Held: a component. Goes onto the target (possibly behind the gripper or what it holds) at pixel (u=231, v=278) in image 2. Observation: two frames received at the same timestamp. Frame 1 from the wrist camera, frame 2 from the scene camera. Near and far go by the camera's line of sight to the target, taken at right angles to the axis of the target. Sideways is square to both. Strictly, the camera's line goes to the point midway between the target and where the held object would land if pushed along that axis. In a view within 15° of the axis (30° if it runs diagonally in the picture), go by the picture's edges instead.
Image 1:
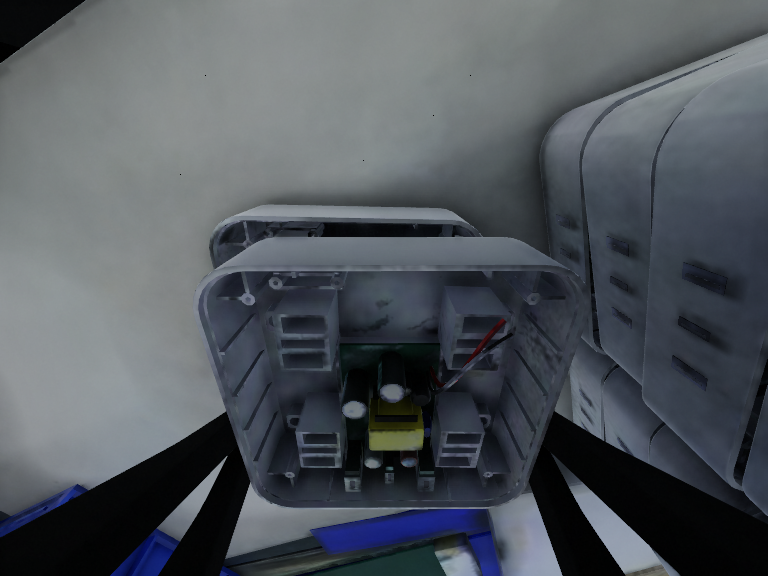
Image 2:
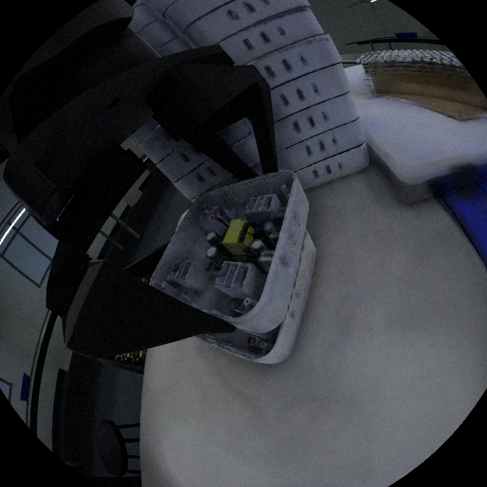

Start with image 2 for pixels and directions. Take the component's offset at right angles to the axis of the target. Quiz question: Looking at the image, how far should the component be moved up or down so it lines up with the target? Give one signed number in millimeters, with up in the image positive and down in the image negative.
-14.1 mm
